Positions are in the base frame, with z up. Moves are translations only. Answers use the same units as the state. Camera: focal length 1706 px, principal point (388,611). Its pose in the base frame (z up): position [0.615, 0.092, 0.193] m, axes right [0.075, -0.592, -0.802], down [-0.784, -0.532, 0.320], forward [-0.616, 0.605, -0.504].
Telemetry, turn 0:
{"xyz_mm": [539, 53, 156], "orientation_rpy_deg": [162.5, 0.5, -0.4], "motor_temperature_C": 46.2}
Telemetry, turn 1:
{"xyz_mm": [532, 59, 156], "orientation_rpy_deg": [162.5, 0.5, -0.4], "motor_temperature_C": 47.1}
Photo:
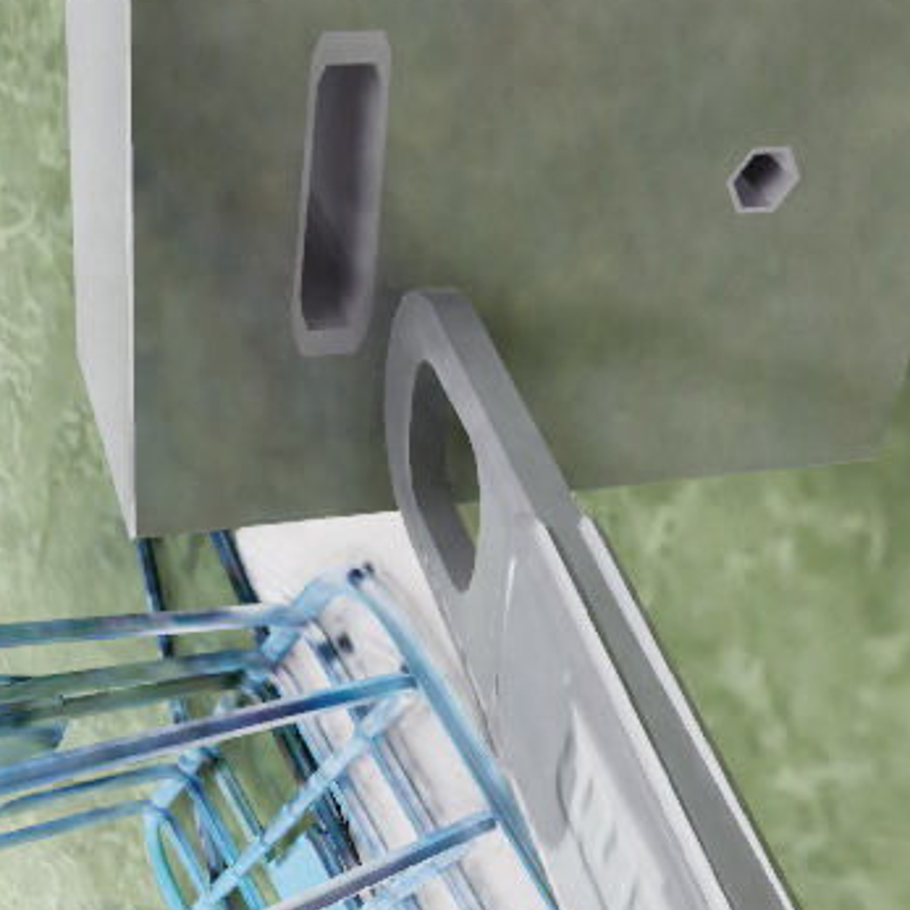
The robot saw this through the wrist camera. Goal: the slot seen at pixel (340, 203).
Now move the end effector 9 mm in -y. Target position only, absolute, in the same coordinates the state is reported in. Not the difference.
[532, 50, 156]
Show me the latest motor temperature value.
47.1 C
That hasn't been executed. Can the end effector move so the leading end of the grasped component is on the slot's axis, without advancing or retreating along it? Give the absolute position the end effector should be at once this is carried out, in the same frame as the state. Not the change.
[548, 61, 163]
